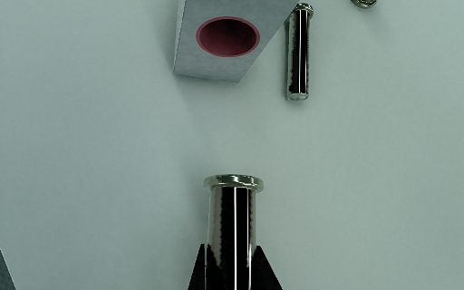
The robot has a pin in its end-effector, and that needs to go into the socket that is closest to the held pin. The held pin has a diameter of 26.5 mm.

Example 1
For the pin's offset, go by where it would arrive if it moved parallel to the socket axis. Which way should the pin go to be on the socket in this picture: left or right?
left
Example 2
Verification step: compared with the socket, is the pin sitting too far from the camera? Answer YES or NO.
YES
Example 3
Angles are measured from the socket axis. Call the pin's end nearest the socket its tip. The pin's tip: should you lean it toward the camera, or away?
toward
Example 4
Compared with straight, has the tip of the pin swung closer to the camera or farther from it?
farther
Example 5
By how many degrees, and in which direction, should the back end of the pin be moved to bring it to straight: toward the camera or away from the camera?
7°, away from the camera
